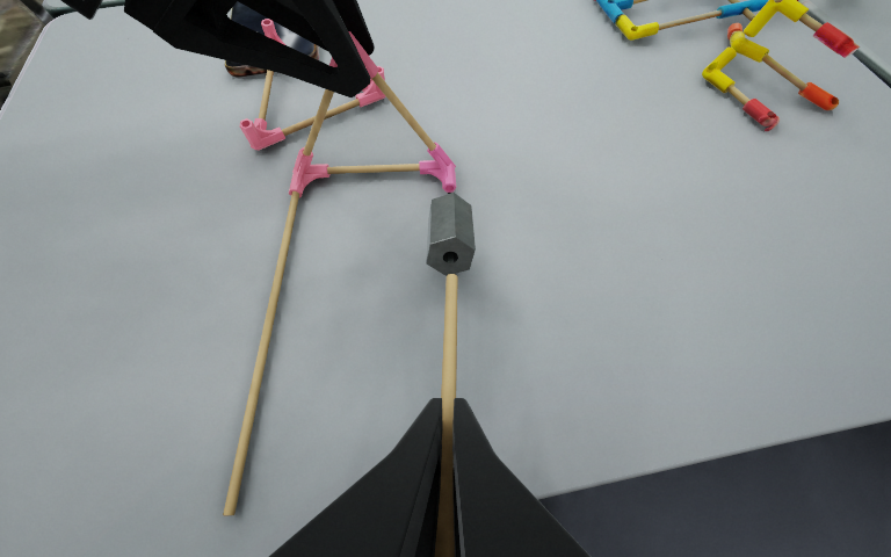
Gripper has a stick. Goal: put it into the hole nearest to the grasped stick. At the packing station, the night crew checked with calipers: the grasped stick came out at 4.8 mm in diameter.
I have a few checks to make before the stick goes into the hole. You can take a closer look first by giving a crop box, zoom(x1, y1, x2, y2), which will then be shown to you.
zoom(390, 210, 520, 340)
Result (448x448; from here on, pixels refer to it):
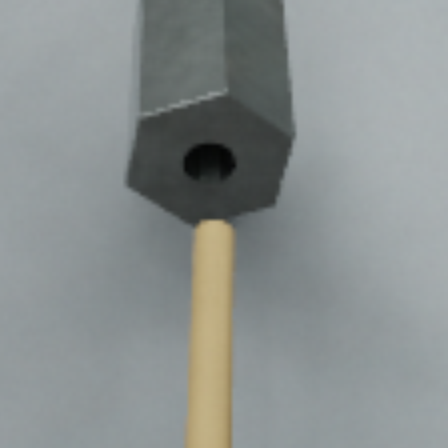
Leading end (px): (214, 232)
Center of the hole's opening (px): (209, 163)
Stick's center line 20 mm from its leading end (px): (211, 358)
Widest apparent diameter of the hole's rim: 53 px
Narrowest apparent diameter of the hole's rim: 40 px
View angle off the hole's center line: 40°
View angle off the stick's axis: 43°
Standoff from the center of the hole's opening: 16 mm
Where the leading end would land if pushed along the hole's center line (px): (212, 144)
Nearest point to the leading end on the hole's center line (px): (210, 251)
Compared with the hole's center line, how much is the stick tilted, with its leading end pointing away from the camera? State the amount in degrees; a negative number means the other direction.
0
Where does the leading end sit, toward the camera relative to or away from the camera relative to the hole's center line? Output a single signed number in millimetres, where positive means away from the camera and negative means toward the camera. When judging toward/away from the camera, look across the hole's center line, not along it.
-3
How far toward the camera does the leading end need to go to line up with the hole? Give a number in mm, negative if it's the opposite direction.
-3
